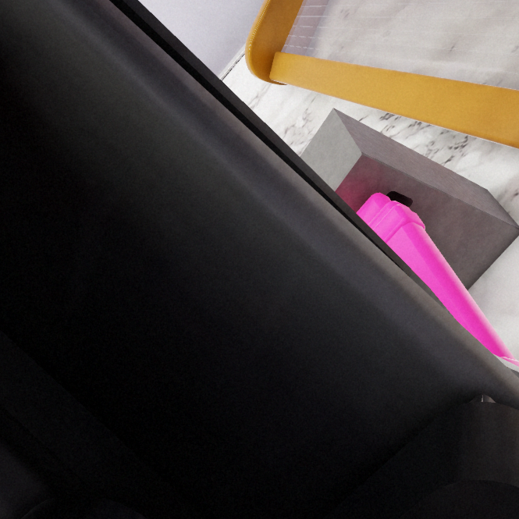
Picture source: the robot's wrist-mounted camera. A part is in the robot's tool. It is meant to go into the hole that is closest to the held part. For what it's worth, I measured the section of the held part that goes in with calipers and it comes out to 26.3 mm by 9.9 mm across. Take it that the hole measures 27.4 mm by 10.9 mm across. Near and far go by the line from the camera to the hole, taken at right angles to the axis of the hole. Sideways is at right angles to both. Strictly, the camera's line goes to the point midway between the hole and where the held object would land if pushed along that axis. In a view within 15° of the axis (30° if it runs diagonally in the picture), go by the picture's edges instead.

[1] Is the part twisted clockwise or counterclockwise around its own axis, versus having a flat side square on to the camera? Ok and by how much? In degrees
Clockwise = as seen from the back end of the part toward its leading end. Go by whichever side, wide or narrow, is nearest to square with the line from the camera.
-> counterclockwise, 25°
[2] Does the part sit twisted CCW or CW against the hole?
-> It sits twisted 5° CW.
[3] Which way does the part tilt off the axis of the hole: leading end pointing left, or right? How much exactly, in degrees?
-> left, 2°
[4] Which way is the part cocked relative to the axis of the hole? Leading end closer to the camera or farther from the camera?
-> closer
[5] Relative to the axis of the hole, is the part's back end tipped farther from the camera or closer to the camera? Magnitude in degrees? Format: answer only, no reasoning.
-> farther, 4°
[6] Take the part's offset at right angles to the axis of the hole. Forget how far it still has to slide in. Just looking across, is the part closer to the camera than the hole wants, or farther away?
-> closer
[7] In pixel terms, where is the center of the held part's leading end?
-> [362, 212]
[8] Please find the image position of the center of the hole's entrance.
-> [378, 226]
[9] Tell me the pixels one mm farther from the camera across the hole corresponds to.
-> 2.1
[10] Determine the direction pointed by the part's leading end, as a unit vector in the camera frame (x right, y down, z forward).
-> [-0.40, -0.63, 0.66]
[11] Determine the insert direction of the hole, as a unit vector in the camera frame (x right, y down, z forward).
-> [-0.35, -0.61, 0.71]
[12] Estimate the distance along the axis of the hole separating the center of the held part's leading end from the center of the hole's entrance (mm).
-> 1.1 mm
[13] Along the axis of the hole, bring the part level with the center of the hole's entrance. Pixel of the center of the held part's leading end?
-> [361, 210]
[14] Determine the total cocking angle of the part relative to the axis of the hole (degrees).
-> 4°
